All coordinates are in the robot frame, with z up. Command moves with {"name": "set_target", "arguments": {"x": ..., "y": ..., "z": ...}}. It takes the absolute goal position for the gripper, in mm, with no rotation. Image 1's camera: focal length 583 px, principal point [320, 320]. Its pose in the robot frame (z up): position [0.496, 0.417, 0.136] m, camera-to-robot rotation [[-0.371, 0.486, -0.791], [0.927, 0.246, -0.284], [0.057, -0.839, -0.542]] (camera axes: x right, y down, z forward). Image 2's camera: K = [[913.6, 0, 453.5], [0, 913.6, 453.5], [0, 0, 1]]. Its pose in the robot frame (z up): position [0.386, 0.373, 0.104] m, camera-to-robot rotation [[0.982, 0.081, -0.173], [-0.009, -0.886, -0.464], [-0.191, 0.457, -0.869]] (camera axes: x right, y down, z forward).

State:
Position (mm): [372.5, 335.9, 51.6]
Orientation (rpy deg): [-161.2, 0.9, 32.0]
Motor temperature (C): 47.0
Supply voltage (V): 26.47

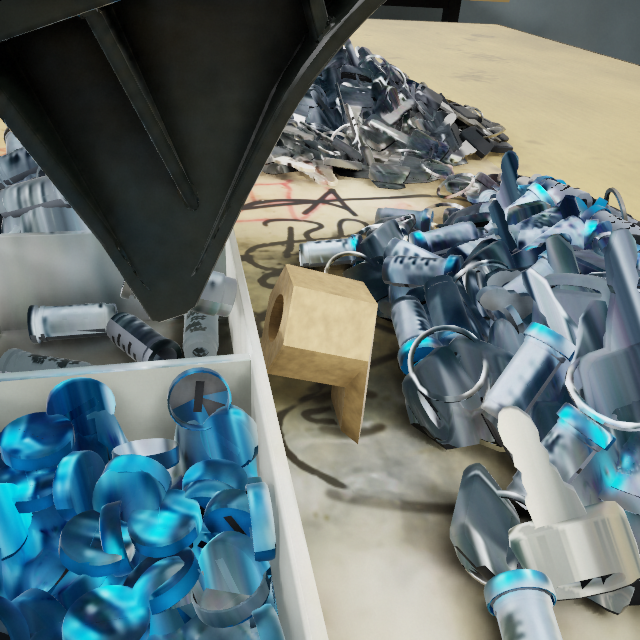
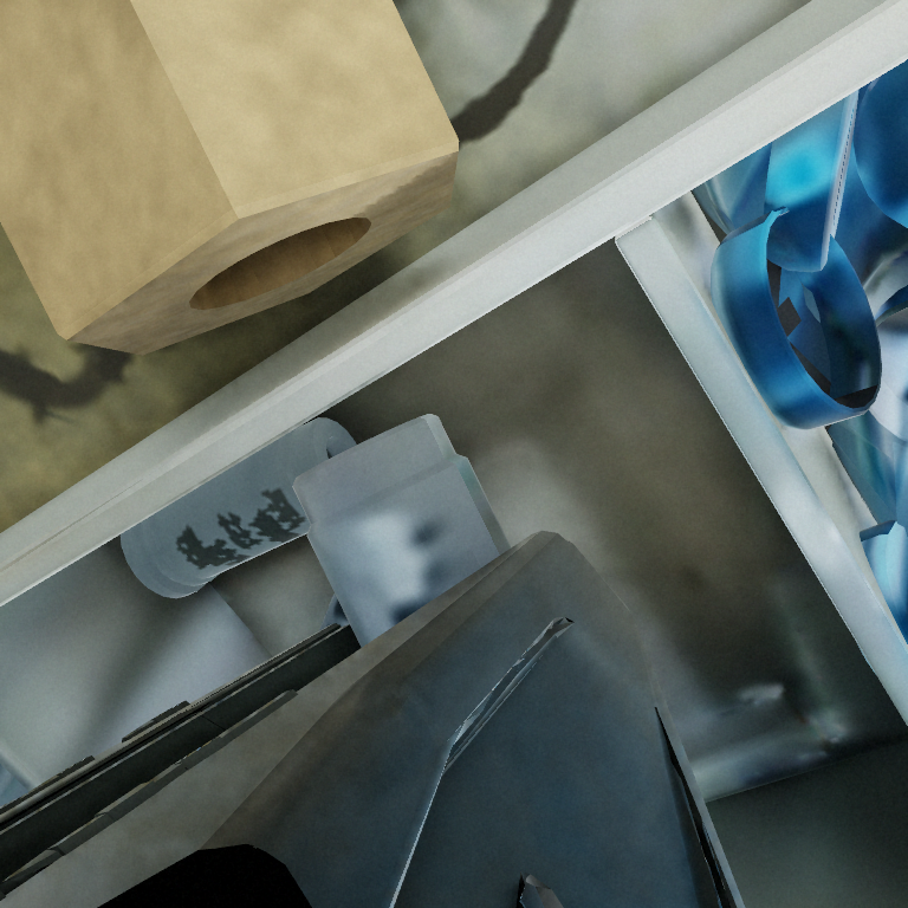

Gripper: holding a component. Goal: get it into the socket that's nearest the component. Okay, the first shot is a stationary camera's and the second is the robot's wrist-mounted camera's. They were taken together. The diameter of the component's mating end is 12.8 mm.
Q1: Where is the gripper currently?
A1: [372.5, 335.9, 51.6]

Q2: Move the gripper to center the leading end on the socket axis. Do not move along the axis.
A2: {"name": "set_target", "arguments": {"x": 371.6, "y": 333.9, "z": 47.2}}
